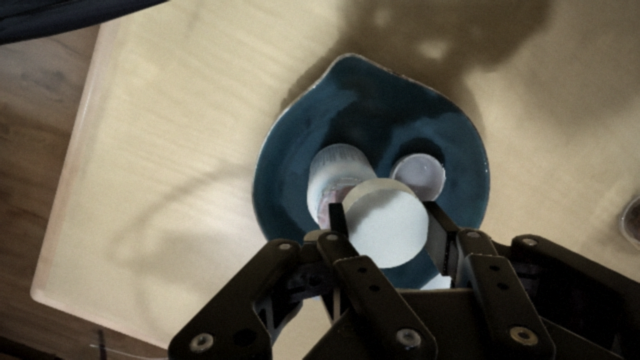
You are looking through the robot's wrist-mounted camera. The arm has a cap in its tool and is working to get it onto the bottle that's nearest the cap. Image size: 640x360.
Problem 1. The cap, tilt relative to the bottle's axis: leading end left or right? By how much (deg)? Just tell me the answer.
0.5° left
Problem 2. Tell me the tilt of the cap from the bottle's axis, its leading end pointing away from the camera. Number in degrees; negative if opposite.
1.0
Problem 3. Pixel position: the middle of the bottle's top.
[348, 215]
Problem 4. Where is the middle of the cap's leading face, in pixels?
[379, 216]
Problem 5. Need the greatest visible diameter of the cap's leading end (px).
82
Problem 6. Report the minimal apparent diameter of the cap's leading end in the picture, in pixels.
74
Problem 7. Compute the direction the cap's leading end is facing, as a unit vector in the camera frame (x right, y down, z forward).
[0.00, -0.30, 0.95]
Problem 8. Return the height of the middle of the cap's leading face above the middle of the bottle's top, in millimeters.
12
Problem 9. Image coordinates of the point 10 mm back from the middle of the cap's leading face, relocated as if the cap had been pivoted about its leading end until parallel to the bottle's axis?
[382, 224]
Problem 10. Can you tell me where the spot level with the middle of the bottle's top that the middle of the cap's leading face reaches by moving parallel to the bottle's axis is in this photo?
[376, 207]
